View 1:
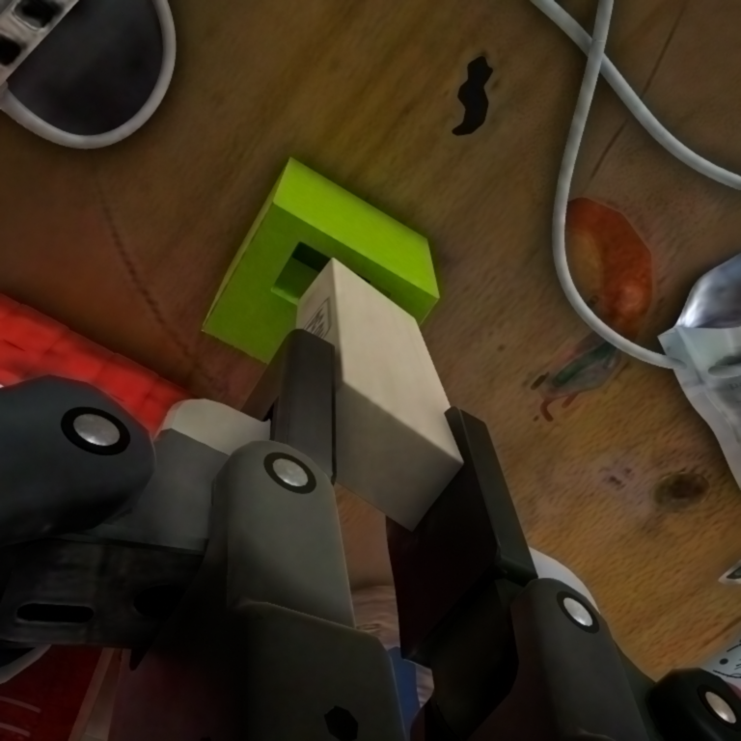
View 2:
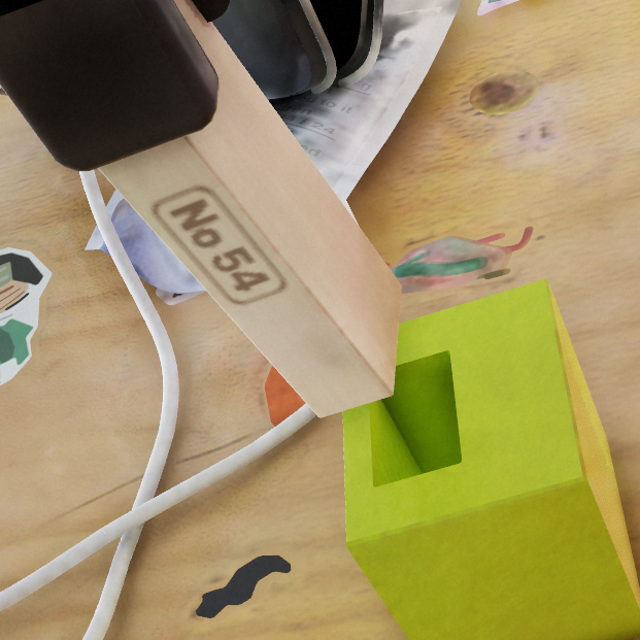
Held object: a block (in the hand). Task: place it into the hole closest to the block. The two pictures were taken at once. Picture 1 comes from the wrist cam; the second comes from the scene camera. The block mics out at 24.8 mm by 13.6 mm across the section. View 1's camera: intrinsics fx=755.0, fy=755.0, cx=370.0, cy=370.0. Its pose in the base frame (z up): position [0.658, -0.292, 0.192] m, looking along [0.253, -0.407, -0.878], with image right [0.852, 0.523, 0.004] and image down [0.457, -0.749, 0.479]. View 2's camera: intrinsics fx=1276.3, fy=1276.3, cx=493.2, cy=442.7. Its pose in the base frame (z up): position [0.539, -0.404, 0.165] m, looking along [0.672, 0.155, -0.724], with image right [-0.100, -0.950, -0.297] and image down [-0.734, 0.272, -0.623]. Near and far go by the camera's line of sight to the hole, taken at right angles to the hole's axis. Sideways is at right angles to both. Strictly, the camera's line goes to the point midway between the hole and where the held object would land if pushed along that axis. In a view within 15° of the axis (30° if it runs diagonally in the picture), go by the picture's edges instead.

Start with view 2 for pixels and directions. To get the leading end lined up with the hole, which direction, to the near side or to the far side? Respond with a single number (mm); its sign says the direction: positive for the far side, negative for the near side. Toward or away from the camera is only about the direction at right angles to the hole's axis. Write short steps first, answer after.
View 2: leading end at (362, 350), hole at (412, 416)
View 1: leading end at (357, 310), hole at (331, 292)
Let g be the gap along the axis, d the offset away from view 2's camera, and s the offset to the right in view 2
s ≈ -2.2 mm
In view 2 it looks 13.4 mm out along the axis: 0.72 g + 0.69 d = 13.4
In view 1 it looks 6.5 mm across the axis (right is positive): 0.99 d - 0.12 s = 6.5
Solving: g = 12.6 mm, d = 6.3 mm
=> -6.3
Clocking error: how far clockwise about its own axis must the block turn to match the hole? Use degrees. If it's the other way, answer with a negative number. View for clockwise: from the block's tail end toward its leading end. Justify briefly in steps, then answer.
Across its leading end, its midline runs from (326, 362) to (398, 338)
Matched to the hole, that would run from (326, 366) to (398, 335)
So it's rolled about 7° clockwise
=> -7
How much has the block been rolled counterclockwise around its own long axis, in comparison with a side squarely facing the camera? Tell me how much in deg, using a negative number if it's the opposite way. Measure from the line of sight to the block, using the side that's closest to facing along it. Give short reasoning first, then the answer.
Across its leading end, its midline runs from (326, 362) to (398, 338)
Square to the camera, that would run from (329, 376) to (394, 324)
So it's rolled about 31° clockwise
=> -31
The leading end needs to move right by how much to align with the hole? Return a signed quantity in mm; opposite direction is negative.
2.2
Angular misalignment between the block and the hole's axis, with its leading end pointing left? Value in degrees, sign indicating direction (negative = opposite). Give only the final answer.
-8
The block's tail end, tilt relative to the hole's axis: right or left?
Left
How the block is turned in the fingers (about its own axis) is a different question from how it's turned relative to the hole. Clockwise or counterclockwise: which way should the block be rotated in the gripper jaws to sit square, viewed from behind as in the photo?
Counterclockwise
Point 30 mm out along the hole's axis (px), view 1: (325, 346)
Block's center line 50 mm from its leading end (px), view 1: (371, 394)
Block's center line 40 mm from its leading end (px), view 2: (222, 175)
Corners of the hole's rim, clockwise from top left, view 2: (367, 374), (449, 349), (462, 462), (373, 487)
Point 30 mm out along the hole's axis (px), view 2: (344, 289)
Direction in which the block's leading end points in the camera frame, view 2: [0.42, 0.57, 0.70]
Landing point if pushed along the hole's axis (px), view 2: (389, 400)
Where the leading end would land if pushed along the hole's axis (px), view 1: (357, 290)
